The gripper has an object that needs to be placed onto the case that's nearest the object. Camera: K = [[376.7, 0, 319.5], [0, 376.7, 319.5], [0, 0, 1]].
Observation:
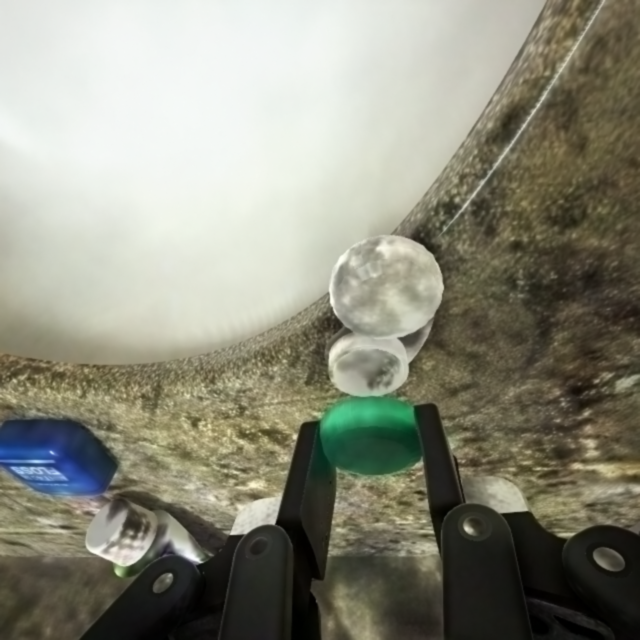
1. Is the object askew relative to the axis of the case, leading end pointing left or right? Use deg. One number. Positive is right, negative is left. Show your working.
Leading end at (371, 426)
10 mm back along its center line: (372, 456)
If it were straight, that would be at (373, 456)
The difference has a component of 0.7 px left
At about 3.48 px/mm, that's 0.7 / 3.48 = 0.2 mm
Its rear end leans asin(0.2 / 10) = 1° that way, so its leading end points right
So: 1

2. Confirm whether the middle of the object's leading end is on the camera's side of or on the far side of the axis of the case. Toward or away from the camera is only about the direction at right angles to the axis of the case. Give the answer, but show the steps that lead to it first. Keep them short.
Leading end at (371, 426), case at (368, 373)
Gap along the axis ≈ 18.0 mm
Pushed straight on, it lands at (368, 380)
Its miss has a component of 6.8 px away from the camera
Scale that way ≈ 1.86 px/mm
Offset = 6.8 / 1.86 = 3.7 mm
So: far side

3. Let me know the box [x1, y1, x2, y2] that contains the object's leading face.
[320, 395, 424, 452]

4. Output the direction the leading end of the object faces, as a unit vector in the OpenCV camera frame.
[0.06, -0.67, 0.74]

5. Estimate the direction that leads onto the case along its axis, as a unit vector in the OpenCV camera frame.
[0.04, -0.67, 0.74]

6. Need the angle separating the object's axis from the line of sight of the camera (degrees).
58°
